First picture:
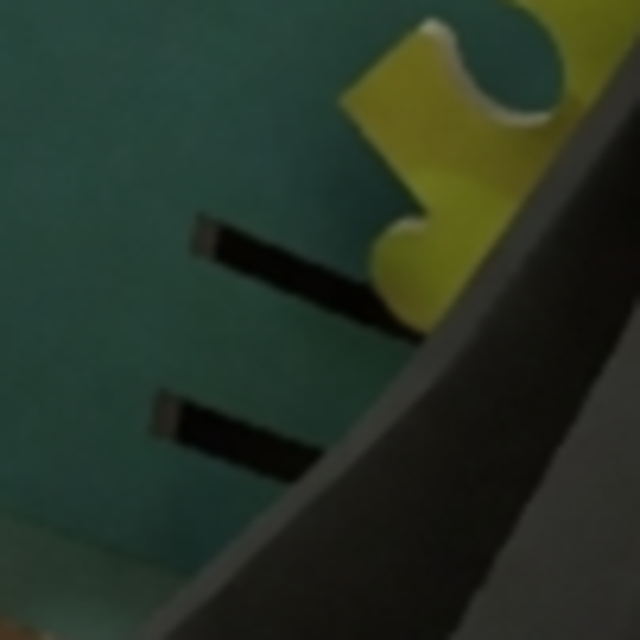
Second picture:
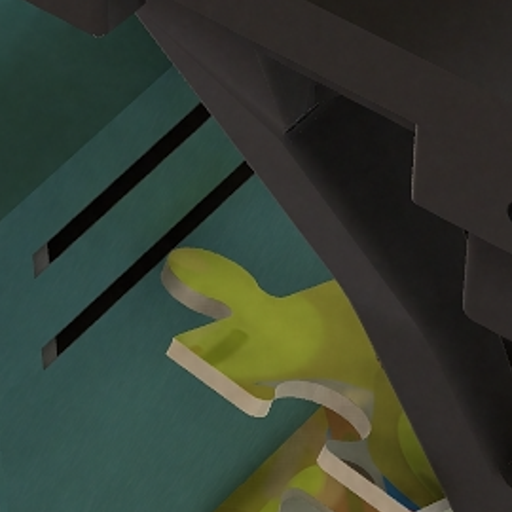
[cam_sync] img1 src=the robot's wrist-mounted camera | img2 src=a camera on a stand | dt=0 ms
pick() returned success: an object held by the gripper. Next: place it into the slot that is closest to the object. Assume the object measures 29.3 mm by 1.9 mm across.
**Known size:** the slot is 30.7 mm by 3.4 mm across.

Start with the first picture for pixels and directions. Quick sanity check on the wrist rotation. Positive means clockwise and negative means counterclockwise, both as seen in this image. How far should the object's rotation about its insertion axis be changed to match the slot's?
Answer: -34°
